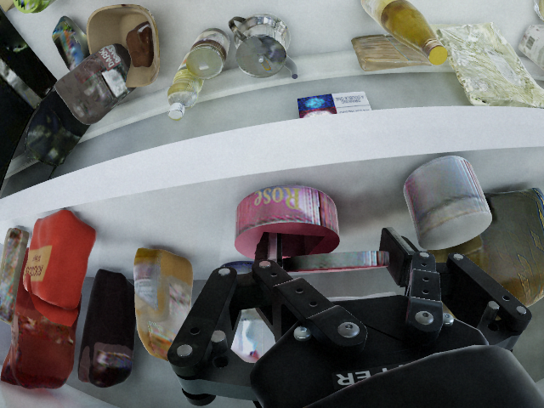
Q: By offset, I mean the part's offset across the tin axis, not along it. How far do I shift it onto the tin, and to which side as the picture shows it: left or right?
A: 29 mm to the left
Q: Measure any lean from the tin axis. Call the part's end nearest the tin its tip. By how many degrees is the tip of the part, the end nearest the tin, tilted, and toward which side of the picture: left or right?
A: 2° to the right
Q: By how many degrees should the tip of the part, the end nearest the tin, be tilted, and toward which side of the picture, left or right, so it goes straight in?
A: 2° to the left
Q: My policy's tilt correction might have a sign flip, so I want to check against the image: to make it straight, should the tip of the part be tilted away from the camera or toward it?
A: The tip should be tilted away from the camera.
